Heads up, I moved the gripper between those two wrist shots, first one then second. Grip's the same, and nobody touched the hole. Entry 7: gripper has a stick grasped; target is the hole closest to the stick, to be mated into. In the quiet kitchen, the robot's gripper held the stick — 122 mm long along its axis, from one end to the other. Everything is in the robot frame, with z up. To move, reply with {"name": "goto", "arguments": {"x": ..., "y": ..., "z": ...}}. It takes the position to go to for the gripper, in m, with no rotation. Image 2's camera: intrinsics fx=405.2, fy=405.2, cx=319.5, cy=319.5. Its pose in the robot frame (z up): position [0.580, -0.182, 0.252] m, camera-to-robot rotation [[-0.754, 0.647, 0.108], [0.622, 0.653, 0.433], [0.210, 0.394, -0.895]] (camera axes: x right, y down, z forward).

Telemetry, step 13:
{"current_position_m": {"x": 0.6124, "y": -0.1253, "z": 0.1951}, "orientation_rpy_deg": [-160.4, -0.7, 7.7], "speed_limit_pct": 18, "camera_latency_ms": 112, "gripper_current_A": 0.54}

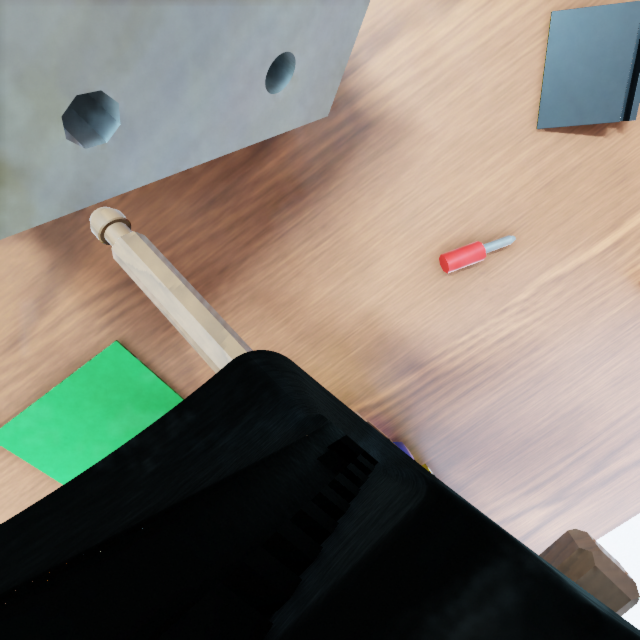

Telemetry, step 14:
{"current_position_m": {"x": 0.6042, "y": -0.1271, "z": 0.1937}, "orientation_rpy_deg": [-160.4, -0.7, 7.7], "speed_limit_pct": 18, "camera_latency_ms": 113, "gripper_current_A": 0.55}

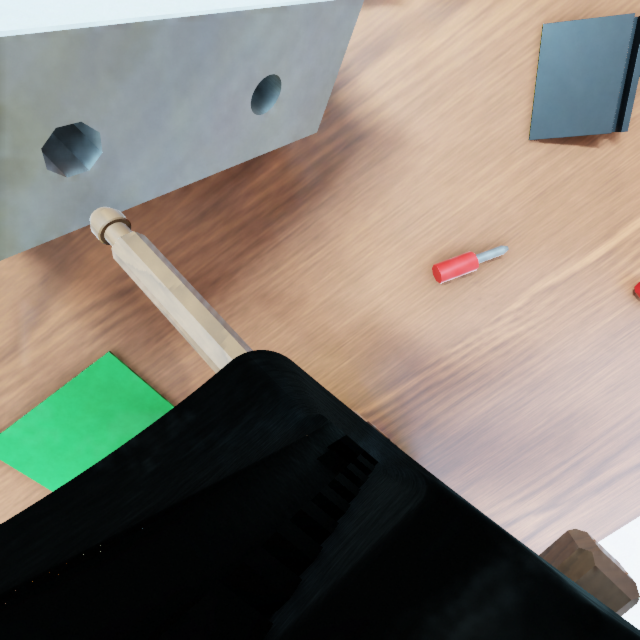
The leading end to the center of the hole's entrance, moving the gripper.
{"name": "goto", "arguments": {"x": 0.5992, "y": -0.1415, "z": 0.1855}}
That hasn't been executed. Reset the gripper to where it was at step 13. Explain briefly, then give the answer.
Now at {"x": 0.6042, "y": -0.1271, "z": 0.1937}
Move by {"x": 0.0082, "y": 0.0018, "z": 0.0014}
x: 0.6042 + 0.0082 = 0.6124
y: -0.1271 + 0.0018 = -0.1253
z: 0.1937 + 0.0014 = 0.1951
=> {"name": "goto", "arguments": {"x": 0.6124, "y": -0.1253, "z": 0.1951}}
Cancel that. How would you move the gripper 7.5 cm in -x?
{"name": "goto", "arguments": {"x": 0.5292, "y": -0.1271, "z": 0.1937}}
